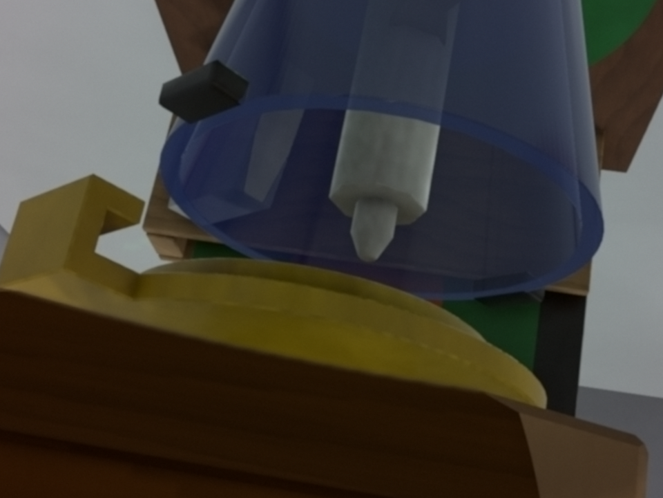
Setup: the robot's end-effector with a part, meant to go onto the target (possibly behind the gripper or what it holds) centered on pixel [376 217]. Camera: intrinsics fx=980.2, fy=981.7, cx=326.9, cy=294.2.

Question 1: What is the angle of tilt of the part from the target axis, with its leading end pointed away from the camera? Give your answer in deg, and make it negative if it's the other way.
0
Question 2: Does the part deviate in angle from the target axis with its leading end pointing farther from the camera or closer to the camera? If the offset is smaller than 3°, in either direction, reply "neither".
neither
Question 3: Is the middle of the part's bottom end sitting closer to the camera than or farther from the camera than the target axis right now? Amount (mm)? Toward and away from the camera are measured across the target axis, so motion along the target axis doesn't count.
Closer, 1.0 mm
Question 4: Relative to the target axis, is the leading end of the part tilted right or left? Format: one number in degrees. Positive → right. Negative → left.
0
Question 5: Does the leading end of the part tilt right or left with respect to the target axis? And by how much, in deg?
0°
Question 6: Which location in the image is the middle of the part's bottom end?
x=312, y=313
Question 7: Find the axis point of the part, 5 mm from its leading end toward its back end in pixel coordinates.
x=305, y=345
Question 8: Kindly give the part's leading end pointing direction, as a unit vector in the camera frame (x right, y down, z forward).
[0.18, -0.92, 0.34]
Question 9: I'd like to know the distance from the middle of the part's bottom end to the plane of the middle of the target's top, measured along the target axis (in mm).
17.5 mm
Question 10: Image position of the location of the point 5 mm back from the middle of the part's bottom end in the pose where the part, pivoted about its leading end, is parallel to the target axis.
x=305, y=345
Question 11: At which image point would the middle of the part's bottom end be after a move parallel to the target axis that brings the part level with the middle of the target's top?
x=333, y=206
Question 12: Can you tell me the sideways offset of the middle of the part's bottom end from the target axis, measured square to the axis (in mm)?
6.8 mm
